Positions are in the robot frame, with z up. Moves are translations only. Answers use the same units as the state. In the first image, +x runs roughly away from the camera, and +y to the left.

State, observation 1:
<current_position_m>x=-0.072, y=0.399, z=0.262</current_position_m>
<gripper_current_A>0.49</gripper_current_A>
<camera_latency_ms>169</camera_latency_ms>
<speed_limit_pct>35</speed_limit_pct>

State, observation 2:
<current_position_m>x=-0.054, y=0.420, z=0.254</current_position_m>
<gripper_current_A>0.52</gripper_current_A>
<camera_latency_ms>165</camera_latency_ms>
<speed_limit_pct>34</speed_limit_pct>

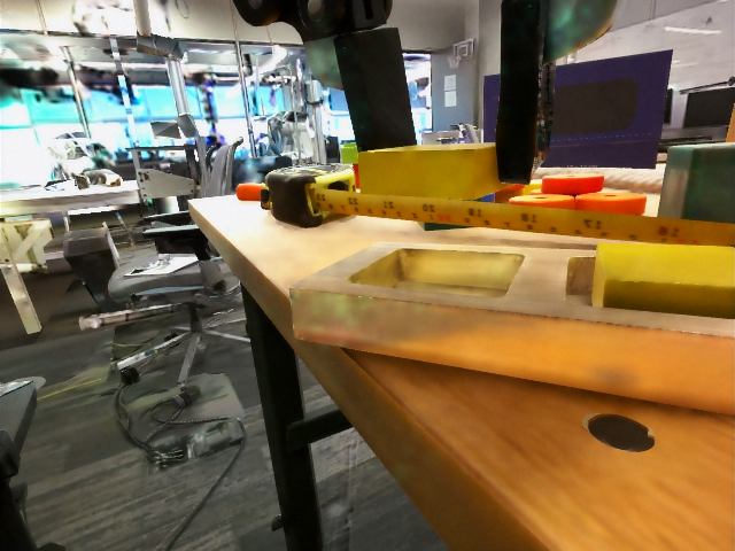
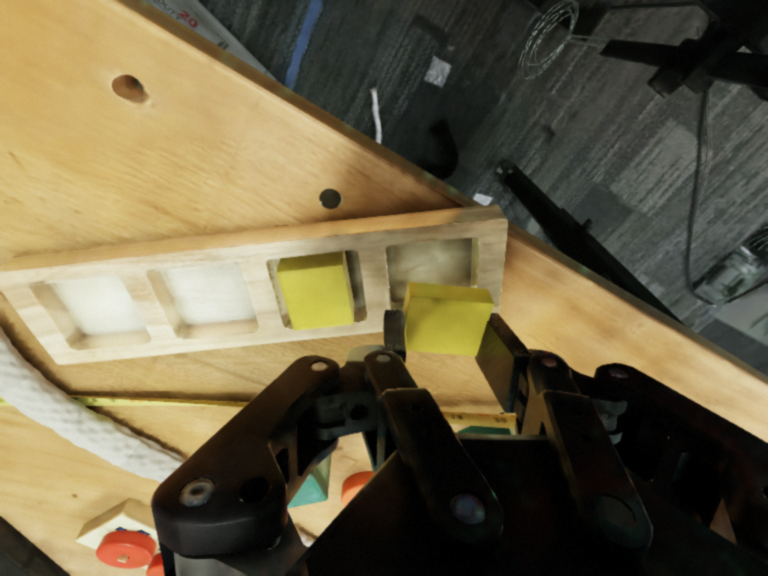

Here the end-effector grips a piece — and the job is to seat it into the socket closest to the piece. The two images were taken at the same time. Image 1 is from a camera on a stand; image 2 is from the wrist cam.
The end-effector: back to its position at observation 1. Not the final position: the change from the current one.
x=-0.018, y=-0.021, z=0.008
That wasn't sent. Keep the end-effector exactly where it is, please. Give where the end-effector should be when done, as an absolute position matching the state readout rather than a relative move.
x=-0.054, y=0.420, z=0.254
